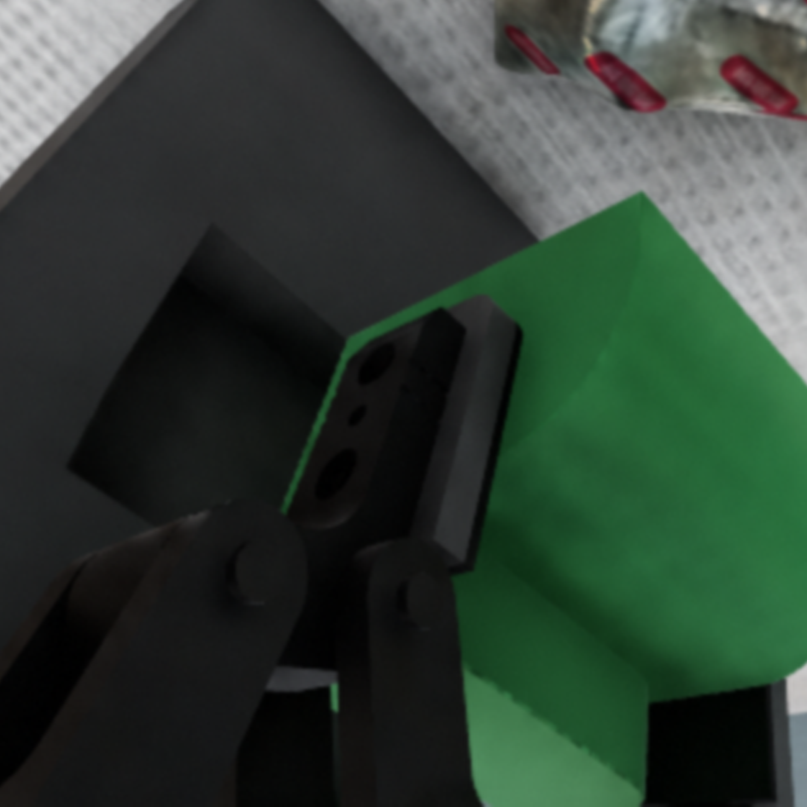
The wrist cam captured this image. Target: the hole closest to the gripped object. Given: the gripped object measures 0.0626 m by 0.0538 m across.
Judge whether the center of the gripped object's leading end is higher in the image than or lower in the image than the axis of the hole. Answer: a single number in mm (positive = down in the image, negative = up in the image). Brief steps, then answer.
Leading end at (427, 568), hole at (279, 429)
Gap along the axis ≈ 20.7 mm
Pushed straight in, it lands at (343, 590)
Its miss has a component of 173.3 px down in the image
Scale that way ≈ 5.69 px/mm
Offset = 173.3 / 5.69 = 30.5 mm
Final answer: 30.5
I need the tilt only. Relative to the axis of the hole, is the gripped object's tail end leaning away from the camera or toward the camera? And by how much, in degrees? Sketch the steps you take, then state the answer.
Leading end at (427, 568)
50 mm back along its center line: (682, 493)
If it were straight, that would be at (686, 498)
The difference has a component of 1.9 px toward the camera
At about 3.18 px/mm, that's 1.9 / 3.18 = 0.6 mm
Its tail end leans asin(0.6 / 50) = 1° that way, so its leading end points away from the camera
Final answer: toward, 1 deg
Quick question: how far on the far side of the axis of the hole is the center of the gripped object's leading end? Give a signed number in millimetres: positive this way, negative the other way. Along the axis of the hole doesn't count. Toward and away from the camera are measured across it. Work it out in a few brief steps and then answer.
Leading end at (427, 568), hole at (279, 429)
Gap along the axis ≈ 20.7 mm
Pushed straight in, it lands at (343, 590)
Its miss has a component of 21.4 px away from the camera
Scale that way ≈ 4.23 px/mm
Offset = 21.4 / 4.23 = 5.1 mm
Final answer: 5.1
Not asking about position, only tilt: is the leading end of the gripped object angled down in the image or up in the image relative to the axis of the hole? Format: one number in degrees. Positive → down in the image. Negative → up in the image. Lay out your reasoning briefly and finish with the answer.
Leading end at (427, 568)
50 mm back along its center line: (682, 493)
If it were straight, that would be at (686, 498)
The difference has a component of 6.4 px up in the image
At about 7.59 px/mm, that's 6.4 / 7.59 = 0.8 mm
Its tail end leans asin(0.8 / 50) = 1° that way, so its leading end points down in the image
Final answer: 1
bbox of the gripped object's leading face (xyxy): [255, 342, 554, 799]
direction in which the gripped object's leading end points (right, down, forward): [-0.76, 0.42, 0.50]
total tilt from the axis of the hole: 1 deg
